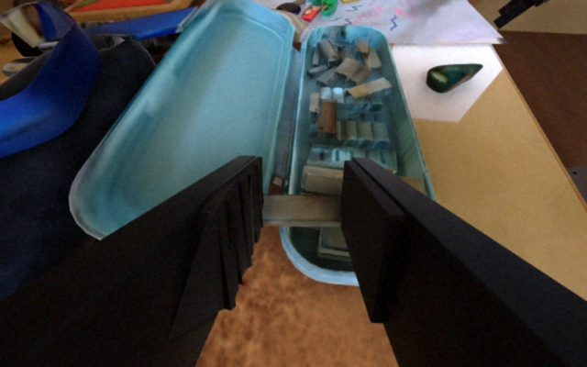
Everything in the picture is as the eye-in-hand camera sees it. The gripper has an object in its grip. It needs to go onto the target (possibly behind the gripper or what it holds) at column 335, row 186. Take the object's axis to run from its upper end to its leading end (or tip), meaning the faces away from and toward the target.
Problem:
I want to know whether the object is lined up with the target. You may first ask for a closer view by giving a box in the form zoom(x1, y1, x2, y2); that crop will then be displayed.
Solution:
zoom(180, 117, 430, 367)
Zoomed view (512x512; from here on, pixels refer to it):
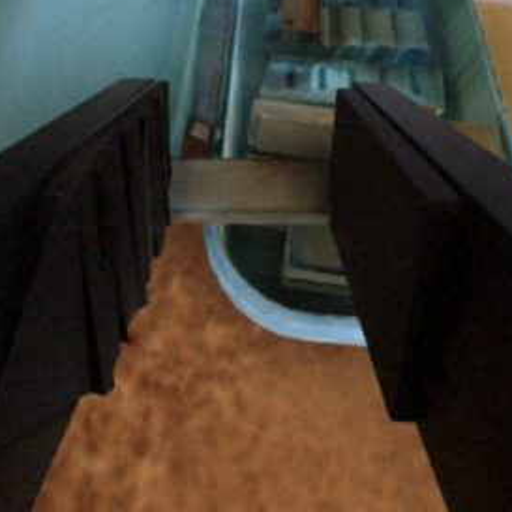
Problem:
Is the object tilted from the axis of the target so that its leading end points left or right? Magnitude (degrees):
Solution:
0.3° left
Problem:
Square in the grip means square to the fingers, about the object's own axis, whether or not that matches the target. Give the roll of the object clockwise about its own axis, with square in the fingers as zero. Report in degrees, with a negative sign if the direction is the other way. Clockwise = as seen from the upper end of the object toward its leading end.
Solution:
-1.0
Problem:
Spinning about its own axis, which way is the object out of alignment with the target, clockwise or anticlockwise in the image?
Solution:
It's out anticlockwise.
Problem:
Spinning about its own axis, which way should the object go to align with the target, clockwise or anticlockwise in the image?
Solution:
It should go clockwise.
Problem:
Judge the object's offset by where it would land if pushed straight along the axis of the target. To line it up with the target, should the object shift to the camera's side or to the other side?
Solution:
the other side
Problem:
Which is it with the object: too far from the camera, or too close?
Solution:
Too close to the camera, 21.0 mm.
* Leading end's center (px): [249, 196]
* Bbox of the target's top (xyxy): [249, 113, 387, 172]
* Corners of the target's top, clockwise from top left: [256, 113], [387, 130], [387, 172], [249, 152]
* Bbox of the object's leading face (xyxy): [170, 170, 329, 224]
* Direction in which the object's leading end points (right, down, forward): [0.03, 0.51, 0.86]
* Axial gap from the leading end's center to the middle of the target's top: 7.3 mm
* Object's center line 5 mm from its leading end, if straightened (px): [249, 186]
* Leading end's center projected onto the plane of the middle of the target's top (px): [249, 208]
